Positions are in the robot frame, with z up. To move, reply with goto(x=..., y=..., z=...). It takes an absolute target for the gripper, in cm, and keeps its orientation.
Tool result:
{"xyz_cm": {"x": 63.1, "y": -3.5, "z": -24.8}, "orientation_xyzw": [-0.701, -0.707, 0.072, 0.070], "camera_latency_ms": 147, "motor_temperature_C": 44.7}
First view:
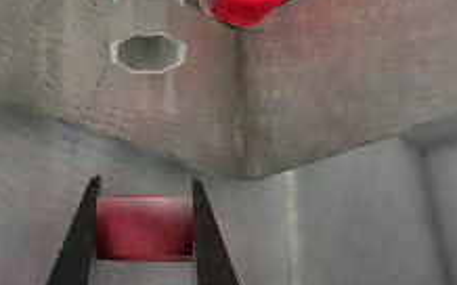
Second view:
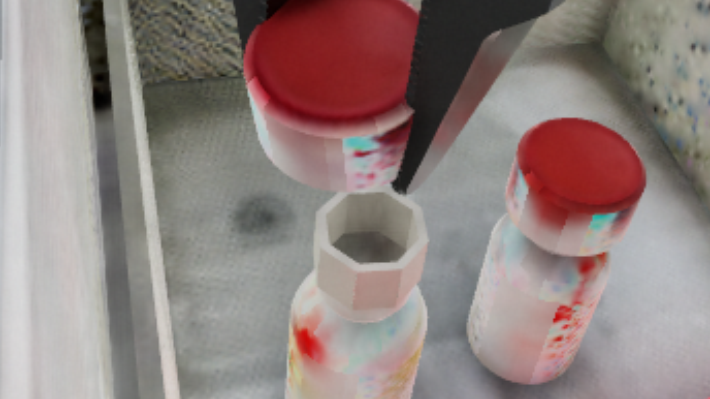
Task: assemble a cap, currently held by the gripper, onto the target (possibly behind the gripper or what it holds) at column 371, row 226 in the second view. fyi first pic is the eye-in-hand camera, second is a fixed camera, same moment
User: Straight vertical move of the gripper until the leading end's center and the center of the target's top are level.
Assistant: goto(x=63.1, y=-3.5, z=-27.9)
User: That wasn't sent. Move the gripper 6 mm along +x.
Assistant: goto(x=63.7, y=-3.5, z=-24.8)
